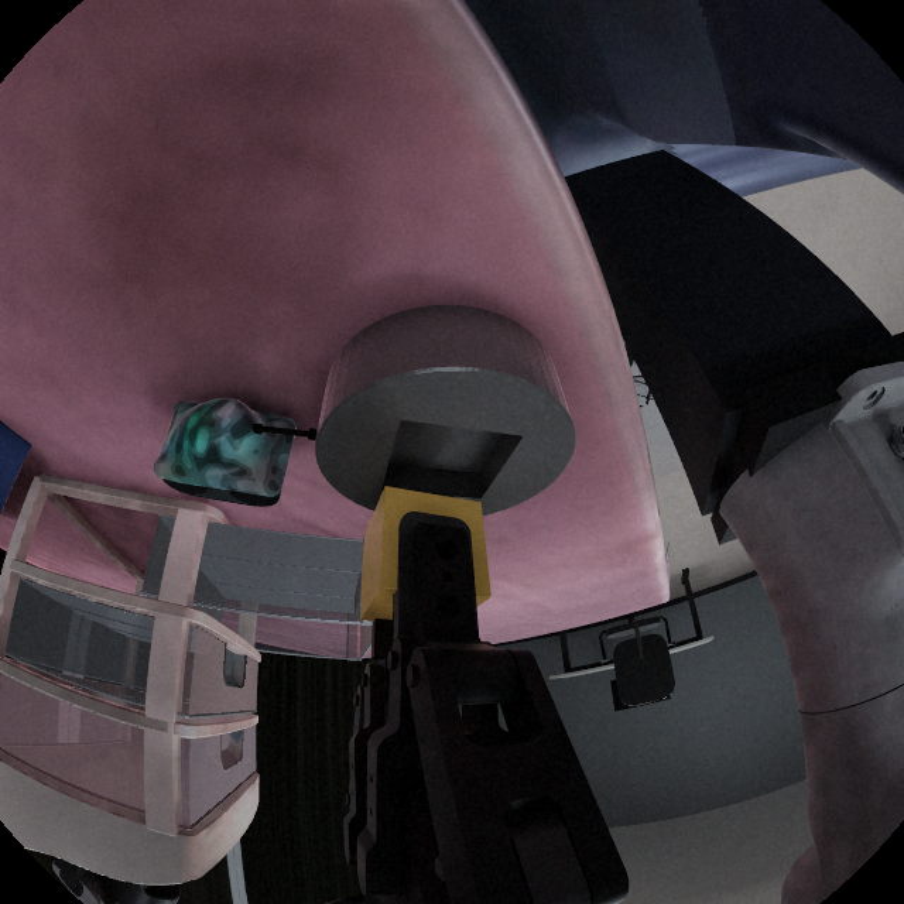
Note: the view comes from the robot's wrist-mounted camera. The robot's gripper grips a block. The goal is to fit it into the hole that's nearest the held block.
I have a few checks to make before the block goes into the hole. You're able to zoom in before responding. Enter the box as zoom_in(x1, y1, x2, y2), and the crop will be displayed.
zoom_in(250, 340, 580, 670)
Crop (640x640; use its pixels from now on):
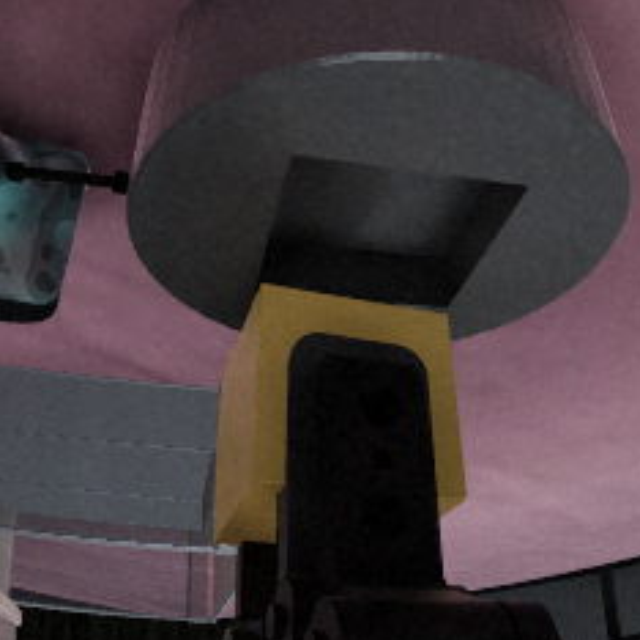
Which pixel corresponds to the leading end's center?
(326, 349)
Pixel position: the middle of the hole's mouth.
(381, 243)
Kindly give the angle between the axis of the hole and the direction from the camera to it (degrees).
57
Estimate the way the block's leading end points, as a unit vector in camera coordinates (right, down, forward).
[-0.05, -0.77, 0.64]
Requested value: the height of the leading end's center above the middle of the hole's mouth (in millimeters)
11.2
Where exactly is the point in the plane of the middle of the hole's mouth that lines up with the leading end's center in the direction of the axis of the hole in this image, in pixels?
(325, 295)
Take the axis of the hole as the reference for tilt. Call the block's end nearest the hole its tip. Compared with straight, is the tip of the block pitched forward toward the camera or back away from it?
The tip is pitched back away from the camera.
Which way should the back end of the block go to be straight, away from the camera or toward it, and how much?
Away from the camera, 4 degrees.
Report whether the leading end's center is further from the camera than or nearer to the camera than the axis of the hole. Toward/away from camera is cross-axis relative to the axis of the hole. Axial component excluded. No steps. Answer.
Further
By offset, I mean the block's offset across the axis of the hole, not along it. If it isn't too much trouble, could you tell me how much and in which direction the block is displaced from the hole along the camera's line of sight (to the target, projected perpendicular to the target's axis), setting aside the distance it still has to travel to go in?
17.0 mm away from the camera
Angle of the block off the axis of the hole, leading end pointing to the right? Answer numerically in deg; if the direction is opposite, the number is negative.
0
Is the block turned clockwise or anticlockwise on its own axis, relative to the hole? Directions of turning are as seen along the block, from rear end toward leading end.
Clockwise
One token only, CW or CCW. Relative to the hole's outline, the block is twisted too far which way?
CW
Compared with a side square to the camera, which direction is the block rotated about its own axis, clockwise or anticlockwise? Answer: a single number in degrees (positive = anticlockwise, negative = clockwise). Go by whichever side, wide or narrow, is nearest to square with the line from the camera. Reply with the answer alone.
-18
